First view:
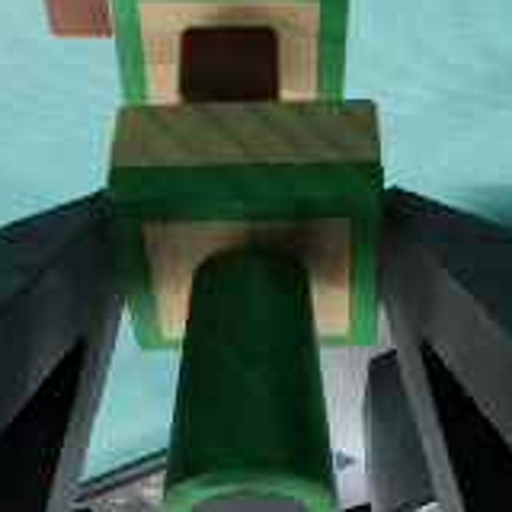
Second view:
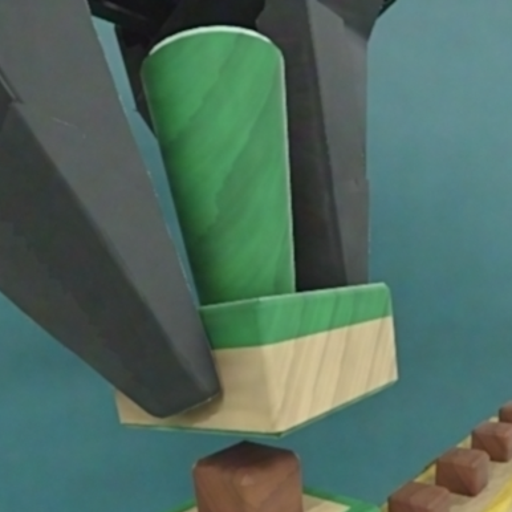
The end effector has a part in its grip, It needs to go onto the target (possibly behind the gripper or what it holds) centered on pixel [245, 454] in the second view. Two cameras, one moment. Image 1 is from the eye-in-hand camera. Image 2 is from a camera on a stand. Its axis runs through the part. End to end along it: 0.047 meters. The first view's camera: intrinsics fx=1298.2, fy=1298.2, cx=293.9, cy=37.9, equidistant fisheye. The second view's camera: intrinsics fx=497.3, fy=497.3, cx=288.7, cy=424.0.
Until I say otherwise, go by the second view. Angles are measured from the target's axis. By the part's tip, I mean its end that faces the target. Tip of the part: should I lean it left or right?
Left.

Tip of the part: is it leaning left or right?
Right.

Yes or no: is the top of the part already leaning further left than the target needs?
yes

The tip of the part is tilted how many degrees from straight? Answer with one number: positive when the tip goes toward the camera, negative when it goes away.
+4°

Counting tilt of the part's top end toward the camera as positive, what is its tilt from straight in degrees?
-4°

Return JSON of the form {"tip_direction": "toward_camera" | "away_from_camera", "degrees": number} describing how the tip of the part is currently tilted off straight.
{"tip_direction": "toward_camera", "degrees": 4}

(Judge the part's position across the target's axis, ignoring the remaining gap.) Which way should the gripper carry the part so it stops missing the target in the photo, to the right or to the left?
It should carry it to the left.
